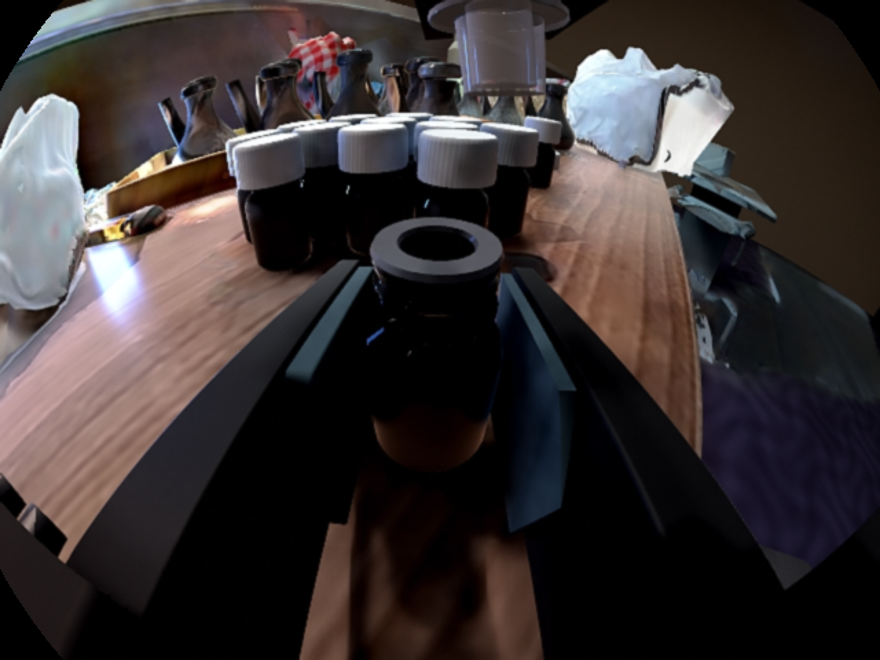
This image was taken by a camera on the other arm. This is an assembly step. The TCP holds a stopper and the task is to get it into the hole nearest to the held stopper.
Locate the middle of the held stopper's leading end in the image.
(504, 93)
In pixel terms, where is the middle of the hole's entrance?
(437, 241)
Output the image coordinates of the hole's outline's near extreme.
(433, 259)
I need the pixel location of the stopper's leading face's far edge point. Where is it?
(502, 96)
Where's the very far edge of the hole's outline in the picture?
(441, 226)
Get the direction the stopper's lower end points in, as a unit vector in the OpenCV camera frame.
[0.08, 0.83, 0.56]
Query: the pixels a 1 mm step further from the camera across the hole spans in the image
3.1
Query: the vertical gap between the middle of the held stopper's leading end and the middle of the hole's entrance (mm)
21.1
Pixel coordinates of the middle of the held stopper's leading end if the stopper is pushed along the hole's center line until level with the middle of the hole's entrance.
(488, 242)
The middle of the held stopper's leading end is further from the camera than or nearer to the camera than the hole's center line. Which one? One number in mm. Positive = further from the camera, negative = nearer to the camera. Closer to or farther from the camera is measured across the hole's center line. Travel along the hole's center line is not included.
1.2
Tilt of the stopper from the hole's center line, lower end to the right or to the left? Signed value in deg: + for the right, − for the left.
8
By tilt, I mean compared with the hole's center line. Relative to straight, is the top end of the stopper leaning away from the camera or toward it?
It leans 6 degrees away from the camera.
